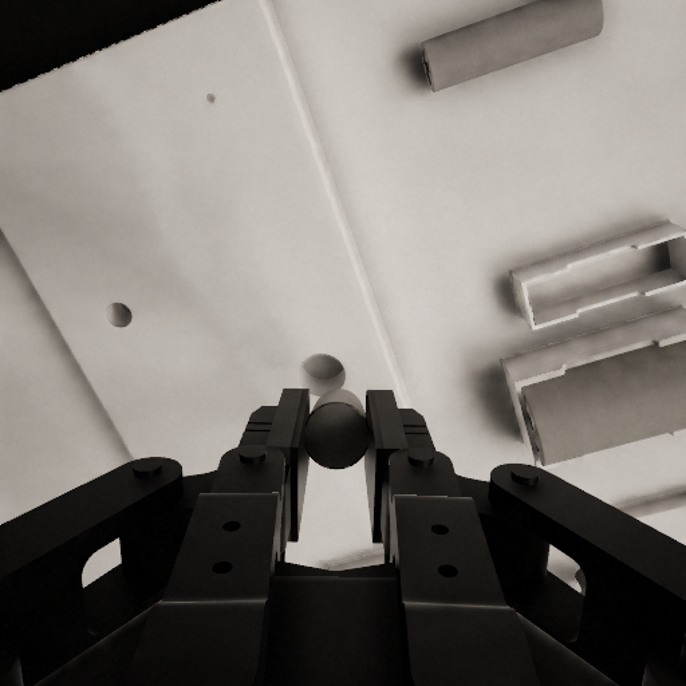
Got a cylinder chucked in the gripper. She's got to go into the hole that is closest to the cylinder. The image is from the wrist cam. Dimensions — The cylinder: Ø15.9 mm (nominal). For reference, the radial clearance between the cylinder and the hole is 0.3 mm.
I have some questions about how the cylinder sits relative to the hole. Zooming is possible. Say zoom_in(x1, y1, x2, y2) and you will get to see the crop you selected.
zoom_in(180, 350, 500, 670)
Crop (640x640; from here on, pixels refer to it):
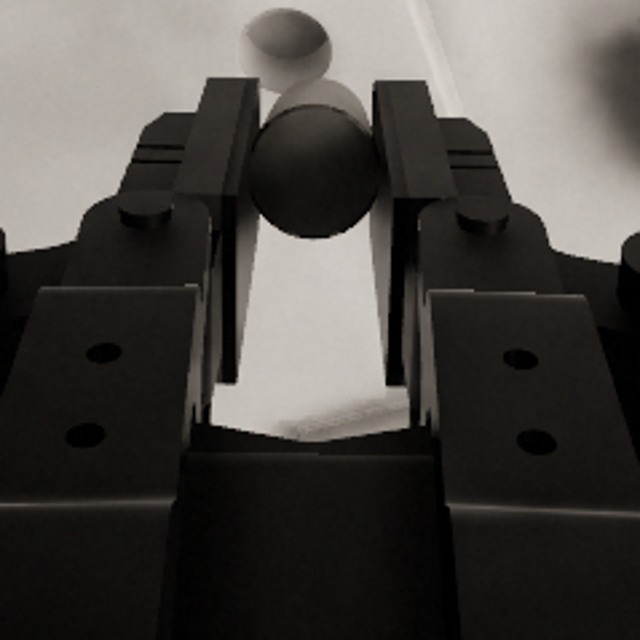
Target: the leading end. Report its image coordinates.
[318, 128]
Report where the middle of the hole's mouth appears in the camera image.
[283, 52]
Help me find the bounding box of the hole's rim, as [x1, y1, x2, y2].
[236, 9, 331, 93]
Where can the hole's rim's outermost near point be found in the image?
[287, 8]
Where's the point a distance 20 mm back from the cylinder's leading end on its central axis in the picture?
[316, 143]
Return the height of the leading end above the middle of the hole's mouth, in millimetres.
26.0
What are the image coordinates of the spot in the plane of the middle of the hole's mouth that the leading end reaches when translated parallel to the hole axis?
[322, 54]
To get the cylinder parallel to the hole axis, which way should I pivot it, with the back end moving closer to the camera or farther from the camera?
Farther
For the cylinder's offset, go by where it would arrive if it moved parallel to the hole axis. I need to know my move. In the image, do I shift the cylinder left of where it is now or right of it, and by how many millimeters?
Left of it, 6.9 mm
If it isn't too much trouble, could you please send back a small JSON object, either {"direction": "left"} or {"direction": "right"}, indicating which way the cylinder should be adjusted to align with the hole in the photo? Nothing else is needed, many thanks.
{"direction": "left"}
